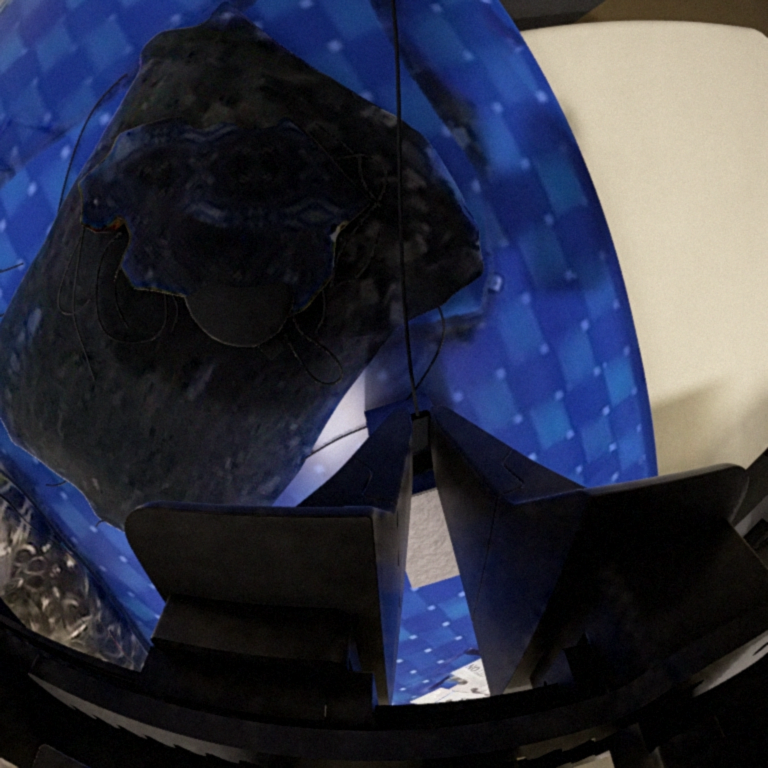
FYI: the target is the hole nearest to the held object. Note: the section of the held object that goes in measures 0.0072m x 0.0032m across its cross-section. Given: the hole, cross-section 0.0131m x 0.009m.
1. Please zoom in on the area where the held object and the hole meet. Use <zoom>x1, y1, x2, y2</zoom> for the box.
<zoom>350, 360, 500, 510</zoom>
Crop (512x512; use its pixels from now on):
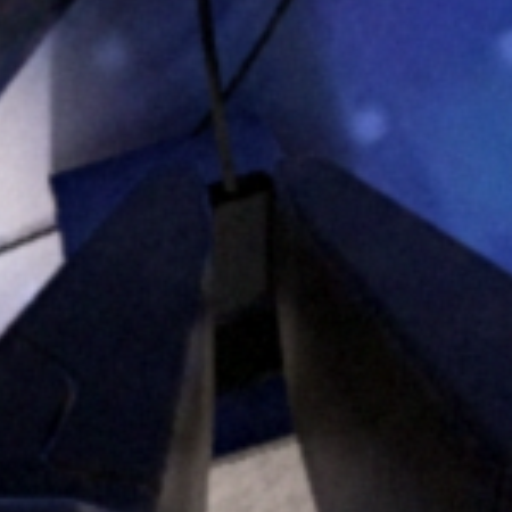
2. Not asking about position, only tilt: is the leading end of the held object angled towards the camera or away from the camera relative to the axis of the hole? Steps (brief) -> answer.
If it were straight, the held object would be seen about 58° from end-on
It's seen about 55° from end-on
Its tail end leans 58 - 55 = 3° towards the camera, so its leading end points away from the camera
Final answer: away
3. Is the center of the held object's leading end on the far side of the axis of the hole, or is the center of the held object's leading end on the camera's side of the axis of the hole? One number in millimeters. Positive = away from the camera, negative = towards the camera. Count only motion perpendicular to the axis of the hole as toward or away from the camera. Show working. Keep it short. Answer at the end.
Leading end at [240, 299], hole at [250, 345]
Gap along the axis ≈ 4.7 mm
Pushed straight in, it lands at [252, 343]
Its miss has a component of 1.6 px away from the camera
Scale that way ≈ 6.54 px/mm
Offset = 1.6 / 6.54 = 0.2 mm
Final answer: 0.2
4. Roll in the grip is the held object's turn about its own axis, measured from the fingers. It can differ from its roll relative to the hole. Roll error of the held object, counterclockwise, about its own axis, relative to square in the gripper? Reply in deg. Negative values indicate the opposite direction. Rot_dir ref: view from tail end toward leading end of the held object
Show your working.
Across its leading end, its midline runs from [204, 311] to [276, 287]
Square in the fingers, that would run from [198, 301] to [282, 297]
So it's rolled about 25° counterclockwise
Final answer: 25
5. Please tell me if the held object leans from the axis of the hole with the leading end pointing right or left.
left
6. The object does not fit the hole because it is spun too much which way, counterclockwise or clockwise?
counterclockwise
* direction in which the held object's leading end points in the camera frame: [0.04, 0.90, 0.43]
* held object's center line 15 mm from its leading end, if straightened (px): [198, 142]
